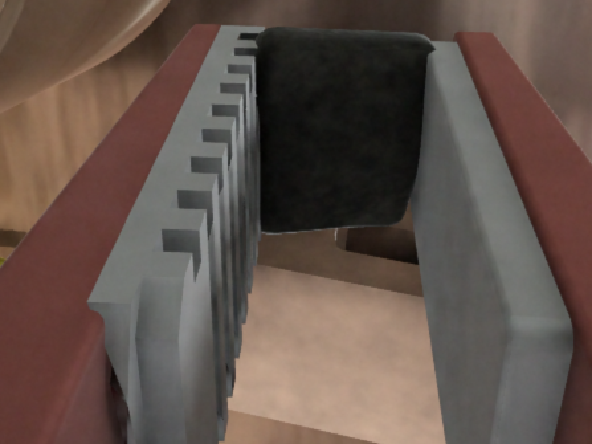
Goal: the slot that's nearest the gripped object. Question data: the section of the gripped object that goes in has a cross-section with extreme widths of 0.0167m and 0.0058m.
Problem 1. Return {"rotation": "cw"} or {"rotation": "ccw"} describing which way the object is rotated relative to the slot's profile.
{"rotation": "ccw"}
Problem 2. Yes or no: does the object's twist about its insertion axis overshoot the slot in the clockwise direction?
No
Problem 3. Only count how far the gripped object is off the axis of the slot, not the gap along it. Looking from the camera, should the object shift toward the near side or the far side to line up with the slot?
Far side
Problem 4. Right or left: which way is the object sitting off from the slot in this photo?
left
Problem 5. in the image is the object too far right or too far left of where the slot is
too far left
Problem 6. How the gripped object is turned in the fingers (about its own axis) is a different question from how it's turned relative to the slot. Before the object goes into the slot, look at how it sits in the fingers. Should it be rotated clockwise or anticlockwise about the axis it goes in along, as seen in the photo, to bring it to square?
It should be rotated clockwise.
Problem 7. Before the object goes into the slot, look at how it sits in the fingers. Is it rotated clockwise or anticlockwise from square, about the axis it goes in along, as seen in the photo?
It's rotated anticlockwise from square.
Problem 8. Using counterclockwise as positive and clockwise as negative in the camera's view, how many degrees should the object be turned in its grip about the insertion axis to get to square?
-11°
